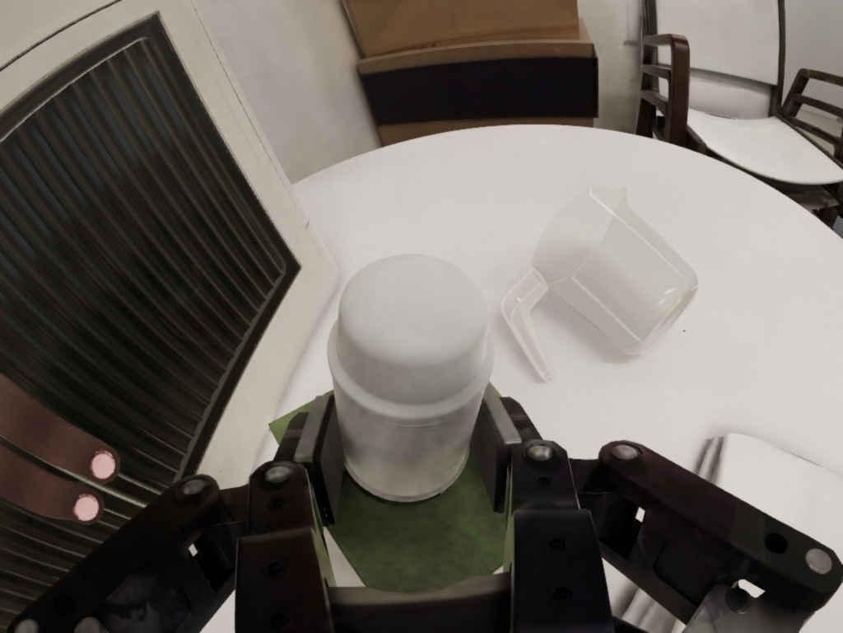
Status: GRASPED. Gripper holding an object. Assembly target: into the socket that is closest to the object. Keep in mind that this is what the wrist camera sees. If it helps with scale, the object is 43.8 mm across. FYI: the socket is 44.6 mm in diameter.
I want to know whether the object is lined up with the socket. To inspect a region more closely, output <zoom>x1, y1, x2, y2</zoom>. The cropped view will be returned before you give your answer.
<zoom>150, 200, 500, 550</zoom>
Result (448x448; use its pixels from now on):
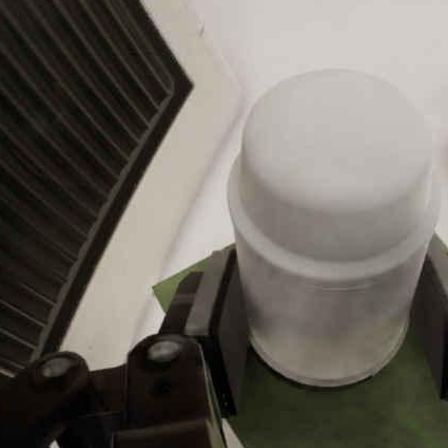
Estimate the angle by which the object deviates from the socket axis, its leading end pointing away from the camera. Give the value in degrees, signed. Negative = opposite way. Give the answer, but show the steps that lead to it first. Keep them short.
Leading end at (325, 308)
50 mm back along its center line: (337, 198)
If it were straight, that would be at (344, 231)
The difference has a component of 31.8 px away from the camera
At about 5.06 px/mm, that's 31.8 / 5.06 = 6.3 mm
Its rear end leans asin(6.3 / 50) = 7° that way, so its leading end points towards the camera
Answer: -7
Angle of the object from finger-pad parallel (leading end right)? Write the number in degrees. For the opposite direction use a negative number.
-4
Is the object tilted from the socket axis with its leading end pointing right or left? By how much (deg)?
Right, 3 degrees
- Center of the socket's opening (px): (322, 312)
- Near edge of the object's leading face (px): (306, 385)
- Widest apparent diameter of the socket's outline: 162 px
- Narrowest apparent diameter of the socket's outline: 152 px
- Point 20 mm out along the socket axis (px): (327, 290)
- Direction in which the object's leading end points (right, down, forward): [-0.08, 0.66, 0.75]
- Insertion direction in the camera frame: [-0.10, 0.55, 0.83]
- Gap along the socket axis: 5.3 mm
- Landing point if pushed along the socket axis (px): (324, 313)
